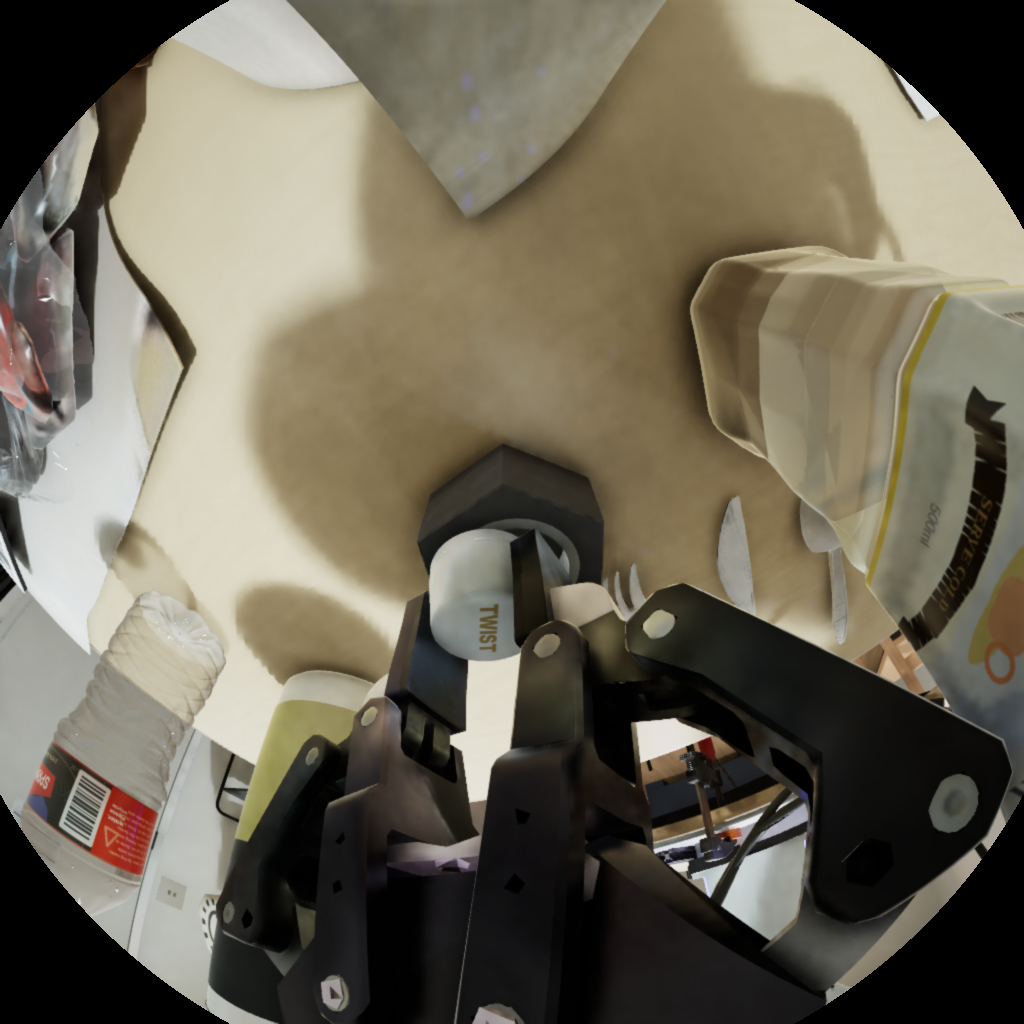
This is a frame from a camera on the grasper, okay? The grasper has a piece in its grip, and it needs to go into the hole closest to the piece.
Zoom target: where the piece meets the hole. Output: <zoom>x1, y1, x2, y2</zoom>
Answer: <zoom>340, 390, 640, 690</zoom>
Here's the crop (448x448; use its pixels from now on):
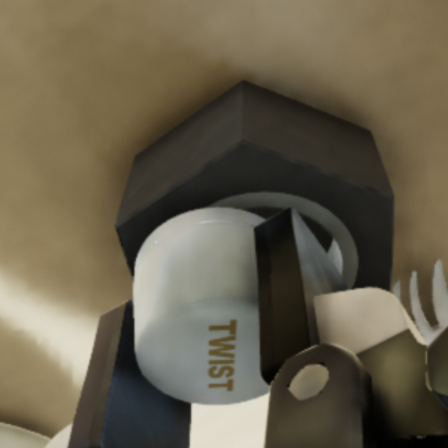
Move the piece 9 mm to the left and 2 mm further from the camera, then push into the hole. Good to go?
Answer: No. That move goes the wrong way. Swing the piece's tail end 5° to the left, pivoting on its leading end. Move the piece 9 mm to the right and 2 mm further from the camera. Then slide it straight in.
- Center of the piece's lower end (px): (214, 273)
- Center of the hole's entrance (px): (261, 274)
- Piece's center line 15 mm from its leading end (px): (218, 330)
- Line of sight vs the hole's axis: 42°
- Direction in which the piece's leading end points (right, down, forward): [-0.10, -0.56, 0.83]
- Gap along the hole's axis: 2 mm
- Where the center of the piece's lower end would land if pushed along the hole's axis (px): (215, 266)
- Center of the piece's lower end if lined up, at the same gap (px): (261, 281)
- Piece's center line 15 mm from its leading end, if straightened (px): (211, 329)
